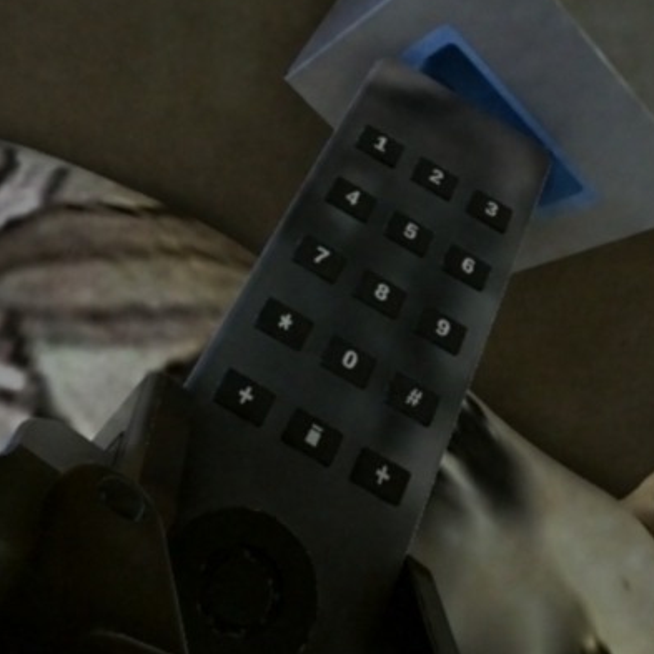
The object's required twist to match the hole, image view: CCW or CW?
CW
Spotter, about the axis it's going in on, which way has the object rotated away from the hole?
Counterclockwise
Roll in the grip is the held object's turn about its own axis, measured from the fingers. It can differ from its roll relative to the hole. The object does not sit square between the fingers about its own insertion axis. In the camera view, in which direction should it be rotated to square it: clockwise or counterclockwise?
Clockwise
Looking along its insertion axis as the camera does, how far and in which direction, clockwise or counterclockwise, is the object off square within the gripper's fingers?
It's 10.8° counterclockwise off square in the fingers.
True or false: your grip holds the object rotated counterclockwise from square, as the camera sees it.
True
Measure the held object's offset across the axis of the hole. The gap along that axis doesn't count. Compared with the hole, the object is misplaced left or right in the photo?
Left
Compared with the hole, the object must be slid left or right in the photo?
Right
